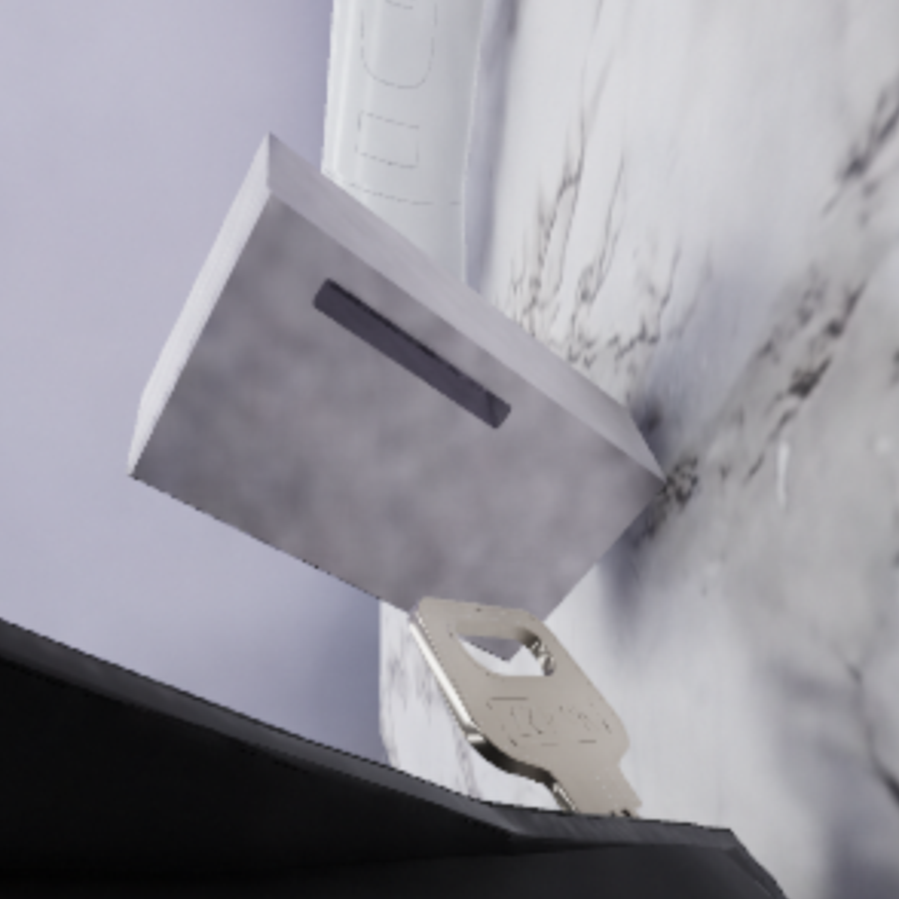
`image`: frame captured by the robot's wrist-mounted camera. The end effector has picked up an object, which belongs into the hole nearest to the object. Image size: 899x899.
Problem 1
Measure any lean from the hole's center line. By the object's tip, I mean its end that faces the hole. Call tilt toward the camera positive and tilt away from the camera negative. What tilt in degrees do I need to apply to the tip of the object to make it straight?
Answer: -24°
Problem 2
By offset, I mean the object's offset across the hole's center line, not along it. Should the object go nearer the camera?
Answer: Yes
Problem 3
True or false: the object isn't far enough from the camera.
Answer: False
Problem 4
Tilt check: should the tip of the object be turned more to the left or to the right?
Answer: right
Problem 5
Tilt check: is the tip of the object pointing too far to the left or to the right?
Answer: left
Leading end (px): x=473, y=609
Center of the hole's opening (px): x=418, y=359
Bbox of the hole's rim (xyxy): [310, 276, 513, 430]
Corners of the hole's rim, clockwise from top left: x=326, y=276, x=513, y=407, x=497, y=430, x=310, y=304
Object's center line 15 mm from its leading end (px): x=548, y=722
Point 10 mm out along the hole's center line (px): x=428, y=397
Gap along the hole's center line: 33 mm
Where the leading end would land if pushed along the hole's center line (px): x=435, y=453
